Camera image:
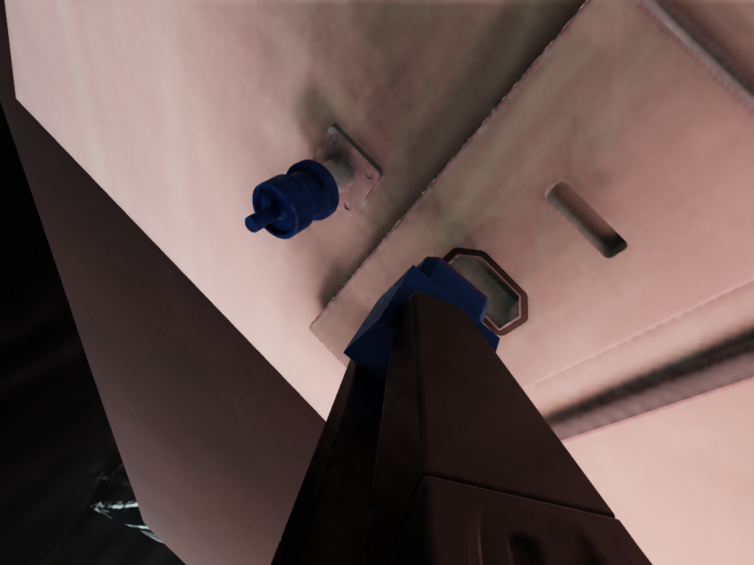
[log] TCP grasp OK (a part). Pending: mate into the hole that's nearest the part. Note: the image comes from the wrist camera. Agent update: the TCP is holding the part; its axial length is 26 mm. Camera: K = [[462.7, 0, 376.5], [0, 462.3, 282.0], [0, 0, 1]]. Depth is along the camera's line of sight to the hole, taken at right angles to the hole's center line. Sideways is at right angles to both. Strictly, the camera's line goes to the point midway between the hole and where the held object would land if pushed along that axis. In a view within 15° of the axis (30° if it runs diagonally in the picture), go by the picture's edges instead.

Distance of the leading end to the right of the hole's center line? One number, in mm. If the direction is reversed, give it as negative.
-5.6

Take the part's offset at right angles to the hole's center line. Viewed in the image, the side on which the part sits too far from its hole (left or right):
Left

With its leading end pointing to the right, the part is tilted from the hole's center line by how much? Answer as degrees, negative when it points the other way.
-9

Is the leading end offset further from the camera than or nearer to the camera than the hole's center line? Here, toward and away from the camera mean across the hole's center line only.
Nearer

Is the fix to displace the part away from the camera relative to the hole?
Yes

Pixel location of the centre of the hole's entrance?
[484, 289]

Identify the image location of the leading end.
[451, 287]

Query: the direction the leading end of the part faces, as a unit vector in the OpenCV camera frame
[0.39, -0.55, 0.74]

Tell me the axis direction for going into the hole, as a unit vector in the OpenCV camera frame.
[0.54, -0.49, 0.69]

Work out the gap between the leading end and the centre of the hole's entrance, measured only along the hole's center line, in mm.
9.1 mm

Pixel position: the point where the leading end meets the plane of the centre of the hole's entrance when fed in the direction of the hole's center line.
[469, 267]

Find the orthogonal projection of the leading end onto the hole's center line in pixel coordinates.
[467, 310]

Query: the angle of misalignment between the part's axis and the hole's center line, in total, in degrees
10°
